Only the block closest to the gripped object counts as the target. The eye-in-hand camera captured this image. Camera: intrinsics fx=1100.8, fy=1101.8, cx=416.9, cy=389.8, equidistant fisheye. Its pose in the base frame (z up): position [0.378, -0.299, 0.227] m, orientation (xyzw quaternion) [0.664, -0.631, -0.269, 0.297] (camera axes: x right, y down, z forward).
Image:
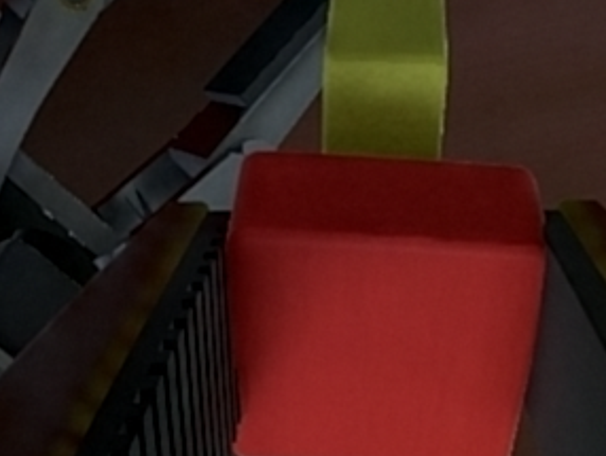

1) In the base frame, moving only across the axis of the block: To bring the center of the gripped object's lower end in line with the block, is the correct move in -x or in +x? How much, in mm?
4.3 mm +x
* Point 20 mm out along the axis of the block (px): (379, 287)
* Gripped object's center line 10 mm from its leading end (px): (379, 331)
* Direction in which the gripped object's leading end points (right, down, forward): [-0.03, -0.69, 0.73]

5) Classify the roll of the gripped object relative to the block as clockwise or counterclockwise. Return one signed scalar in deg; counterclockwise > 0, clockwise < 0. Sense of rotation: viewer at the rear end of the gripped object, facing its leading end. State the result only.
-2

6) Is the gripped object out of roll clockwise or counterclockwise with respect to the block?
Clockwise
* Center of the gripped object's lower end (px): (379, 270)

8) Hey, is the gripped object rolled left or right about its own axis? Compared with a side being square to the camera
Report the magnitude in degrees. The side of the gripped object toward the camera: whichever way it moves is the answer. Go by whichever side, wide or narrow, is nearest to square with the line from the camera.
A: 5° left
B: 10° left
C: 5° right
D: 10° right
C
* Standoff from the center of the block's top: 12.6 mm

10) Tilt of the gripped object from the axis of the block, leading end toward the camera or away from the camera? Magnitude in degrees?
4° away

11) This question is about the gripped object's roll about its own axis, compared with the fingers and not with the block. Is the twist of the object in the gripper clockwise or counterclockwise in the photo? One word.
clockwise

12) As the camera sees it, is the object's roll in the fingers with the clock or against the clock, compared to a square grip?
with the clock
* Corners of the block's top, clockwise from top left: (322, 60), (449, 64), (431, 264), (320, 261)
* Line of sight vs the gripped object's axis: 37°

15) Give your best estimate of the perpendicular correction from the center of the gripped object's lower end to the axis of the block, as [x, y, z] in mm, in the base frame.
[4.3, 0.1, 0.0]

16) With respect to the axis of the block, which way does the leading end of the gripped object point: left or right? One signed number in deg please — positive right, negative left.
-1

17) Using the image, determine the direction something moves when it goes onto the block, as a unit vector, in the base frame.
[0.00, 0.00, -1.00]
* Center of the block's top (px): (380, 169)
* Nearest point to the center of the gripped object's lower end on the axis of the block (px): (379, 239)

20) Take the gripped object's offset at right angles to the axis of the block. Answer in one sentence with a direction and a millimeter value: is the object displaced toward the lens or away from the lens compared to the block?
It is displaced 4.3 mm away from the lens.

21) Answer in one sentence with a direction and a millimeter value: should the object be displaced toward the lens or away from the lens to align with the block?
It should be displaced 4.3 mm toward the lens.

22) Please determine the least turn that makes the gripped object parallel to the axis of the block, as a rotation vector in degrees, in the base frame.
[-1, -4, 0]
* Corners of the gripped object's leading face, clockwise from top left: (240, 143), (538, 162), (496, 379), (241, 367)
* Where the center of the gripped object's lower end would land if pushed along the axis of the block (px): (380, 199)
